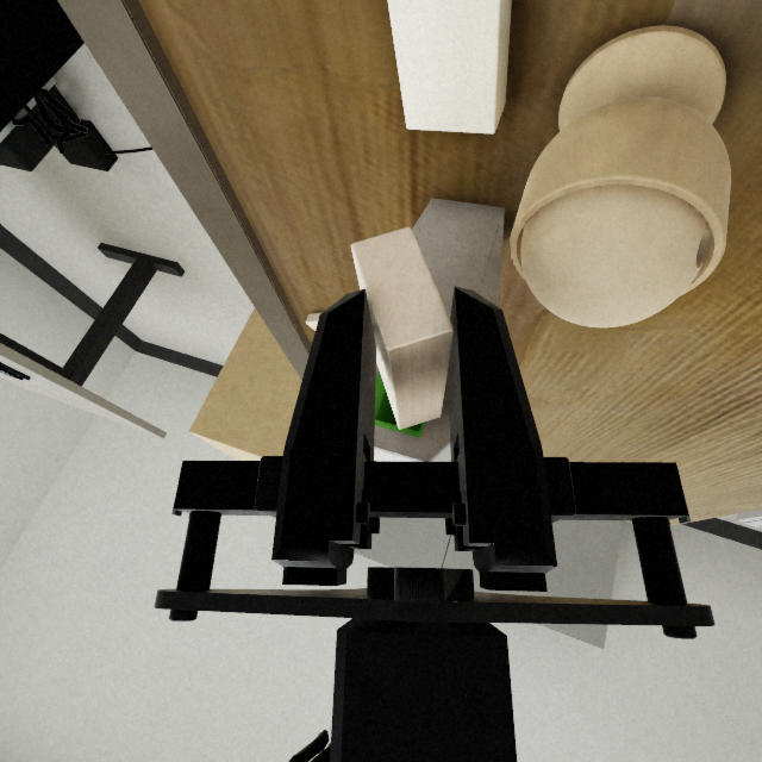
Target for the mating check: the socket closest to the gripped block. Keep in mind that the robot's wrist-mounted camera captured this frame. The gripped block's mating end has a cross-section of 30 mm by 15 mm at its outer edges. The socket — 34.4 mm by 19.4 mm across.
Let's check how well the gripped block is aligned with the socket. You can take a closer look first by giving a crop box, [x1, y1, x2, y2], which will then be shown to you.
[270, 230, 570, 530]
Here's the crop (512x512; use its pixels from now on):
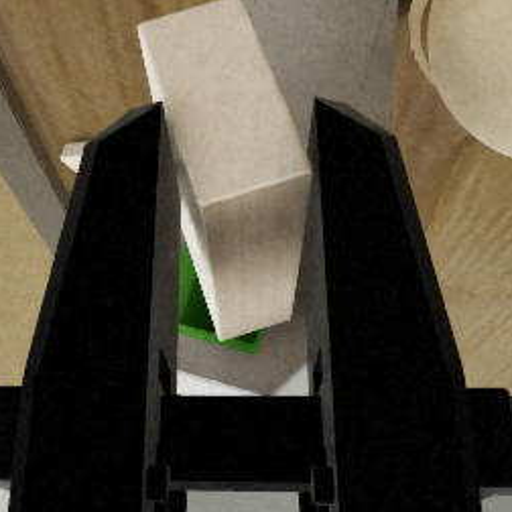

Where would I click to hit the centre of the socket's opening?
[233, 256]

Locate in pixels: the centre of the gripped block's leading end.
[232, 264]

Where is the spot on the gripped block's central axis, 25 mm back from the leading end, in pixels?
[228, 210]

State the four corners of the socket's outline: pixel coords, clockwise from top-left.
[214, 177], [300, 196], [254, 344], [163, 319]

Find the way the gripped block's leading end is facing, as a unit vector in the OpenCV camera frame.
[0.08, 0.38, 0.92]

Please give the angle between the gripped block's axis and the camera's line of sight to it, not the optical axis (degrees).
22

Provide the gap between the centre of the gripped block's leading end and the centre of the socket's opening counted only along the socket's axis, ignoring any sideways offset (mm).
2.6

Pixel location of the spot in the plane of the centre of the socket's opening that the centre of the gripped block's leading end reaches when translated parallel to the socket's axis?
[233, 269]

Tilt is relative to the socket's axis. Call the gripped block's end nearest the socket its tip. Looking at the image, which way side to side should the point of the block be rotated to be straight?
Right

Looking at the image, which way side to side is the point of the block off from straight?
Left

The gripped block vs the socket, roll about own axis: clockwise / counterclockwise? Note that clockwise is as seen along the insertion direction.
Counterclockwise

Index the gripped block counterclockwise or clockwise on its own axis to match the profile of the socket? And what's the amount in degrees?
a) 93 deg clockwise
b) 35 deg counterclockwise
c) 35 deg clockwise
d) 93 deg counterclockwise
c

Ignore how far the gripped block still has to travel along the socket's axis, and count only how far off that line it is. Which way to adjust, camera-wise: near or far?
Far.

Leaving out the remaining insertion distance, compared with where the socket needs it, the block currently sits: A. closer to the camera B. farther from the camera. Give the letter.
A

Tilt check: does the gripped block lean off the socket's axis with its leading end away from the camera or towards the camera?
Away

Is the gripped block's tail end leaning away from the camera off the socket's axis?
No

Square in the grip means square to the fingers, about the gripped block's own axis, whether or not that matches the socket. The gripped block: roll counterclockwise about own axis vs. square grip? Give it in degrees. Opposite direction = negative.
18

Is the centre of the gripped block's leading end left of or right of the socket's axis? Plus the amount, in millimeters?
0.6 mm left
